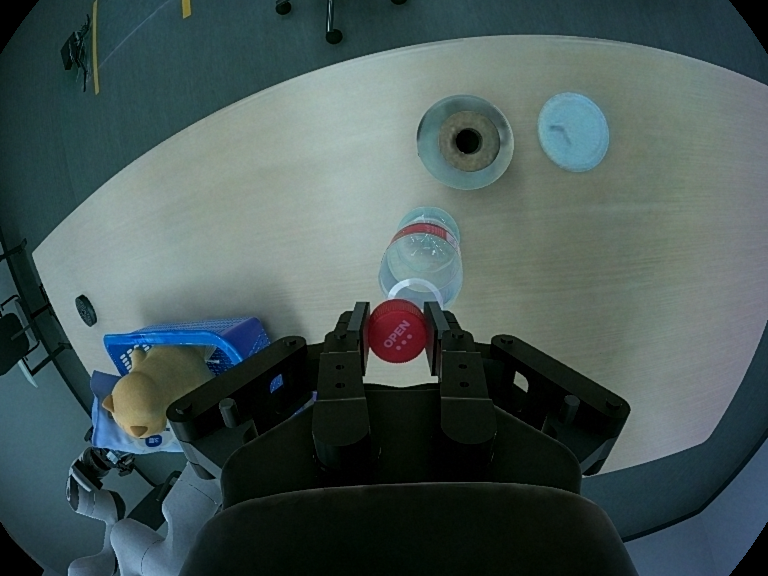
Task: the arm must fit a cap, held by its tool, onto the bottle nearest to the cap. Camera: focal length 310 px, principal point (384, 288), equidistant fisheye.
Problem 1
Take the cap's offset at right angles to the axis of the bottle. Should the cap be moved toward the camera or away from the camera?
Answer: toward the camera
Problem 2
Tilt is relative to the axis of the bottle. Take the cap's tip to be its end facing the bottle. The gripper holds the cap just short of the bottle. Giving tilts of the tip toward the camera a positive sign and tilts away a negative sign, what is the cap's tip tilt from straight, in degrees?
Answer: -11°
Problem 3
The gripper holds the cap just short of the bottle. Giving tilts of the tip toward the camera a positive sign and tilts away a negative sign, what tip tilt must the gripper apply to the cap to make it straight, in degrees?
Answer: +11°
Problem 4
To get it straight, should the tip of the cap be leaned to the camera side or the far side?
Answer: Lean it 11° to the camera side.
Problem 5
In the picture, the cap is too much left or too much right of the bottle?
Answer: Too much left
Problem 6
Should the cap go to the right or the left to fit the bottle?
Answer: It should go to the right.
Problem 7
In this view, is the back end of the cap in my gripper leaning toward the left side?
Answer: No
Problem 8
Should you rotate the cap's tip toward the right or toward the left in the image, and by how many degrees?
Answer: Toward the right, 7°
